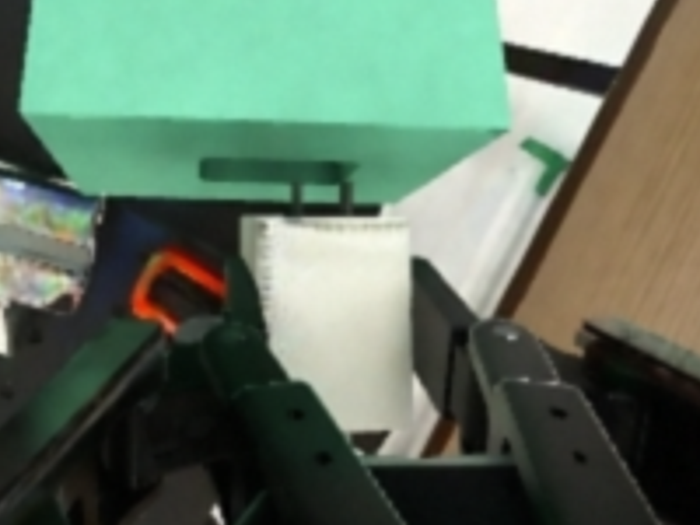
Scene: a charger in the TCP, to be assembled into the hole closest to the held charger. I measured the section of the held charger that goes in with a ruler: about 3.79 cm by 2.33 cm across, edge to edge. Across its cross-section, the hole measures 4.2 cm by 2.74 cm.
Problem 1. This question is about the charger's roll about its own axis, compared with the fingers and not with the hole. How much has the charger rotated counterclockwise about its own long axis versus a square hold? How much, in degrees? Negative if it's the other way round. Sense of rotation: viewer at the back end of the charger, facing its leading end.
-6
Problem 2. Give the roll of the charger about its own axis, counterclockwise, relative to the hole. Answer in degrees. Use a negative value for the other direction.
-7
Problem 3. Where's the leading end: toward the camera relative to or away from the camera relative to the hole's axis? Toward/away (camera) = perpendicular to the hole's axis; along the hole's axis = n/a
toward
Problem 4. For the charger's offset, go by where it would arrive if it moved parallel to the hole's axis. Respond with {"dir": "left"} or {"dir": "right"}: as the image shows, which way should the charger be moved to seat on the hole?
{"dir": "left"}
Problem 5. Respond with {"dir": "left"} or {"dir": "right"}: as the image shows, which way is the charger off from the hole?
{"dir": "right"}
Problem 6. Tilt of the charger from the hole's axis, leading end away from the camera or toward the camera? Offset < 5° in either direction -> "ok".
toward
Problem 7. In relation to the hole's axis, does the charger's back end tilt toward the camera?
no
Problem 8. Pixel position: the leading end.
(321, 180)
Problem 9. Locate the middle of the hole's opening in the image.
(275, 172)
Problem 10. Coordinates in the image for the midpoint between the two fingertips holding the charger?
(318, 290)
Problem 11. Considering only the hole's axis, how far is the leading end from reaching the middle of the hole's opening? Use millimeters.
5.6 mm
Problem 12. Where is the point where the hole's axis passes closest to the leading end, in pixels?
(275, 192)
